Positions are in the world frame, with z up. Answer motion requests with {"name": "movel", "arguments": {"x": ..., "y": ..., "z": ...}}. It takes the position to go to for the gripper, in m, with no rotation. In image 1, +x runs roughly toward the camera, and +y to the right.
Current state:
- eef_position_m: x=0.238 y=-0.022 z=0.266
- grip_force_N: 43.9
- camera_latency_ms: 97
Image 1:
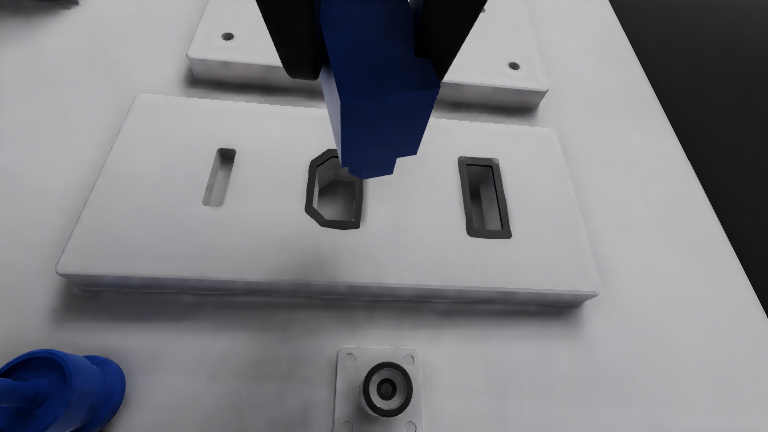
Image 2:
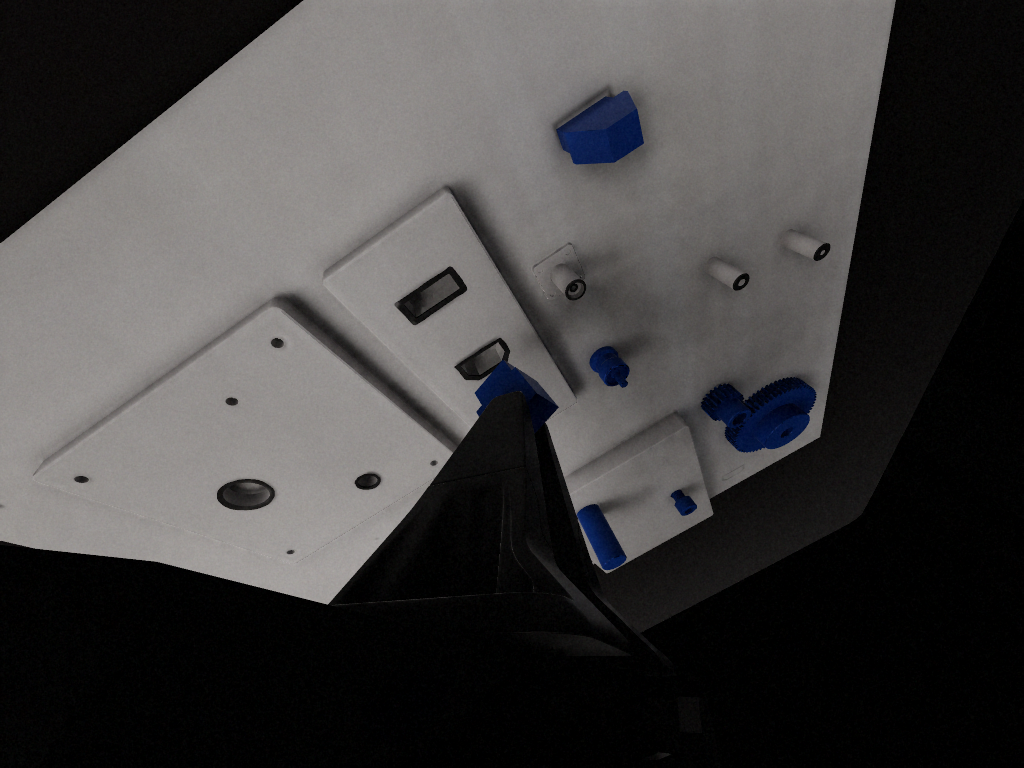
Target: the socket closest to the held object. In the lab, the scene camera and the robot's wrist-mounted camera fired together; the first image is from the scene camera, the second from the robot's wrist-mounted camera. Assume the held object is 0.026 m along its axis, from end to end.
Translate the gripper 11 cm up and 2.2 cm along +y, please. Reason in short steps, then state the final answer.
Now at x=0.238 y=-0.022 z=0.266
Move by x=0.000 y=0.022 z=0.110
x: 0.238 + 0.000 = 0.238
y: -0.022 + 0.022 = 0.000
z: 0.266 + 0.110 = 0.376
Answer: {"name": "movel", "arguments": {"x": 0.238, "y": 0.000, "z": 0.376}}

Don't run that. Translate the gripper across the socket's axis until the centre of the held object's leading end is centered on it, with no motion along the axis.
{"name": "movel", "arguments": {"x": 0.236, "y": -0.027, "z": 0.266}}

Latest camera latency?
97 ms
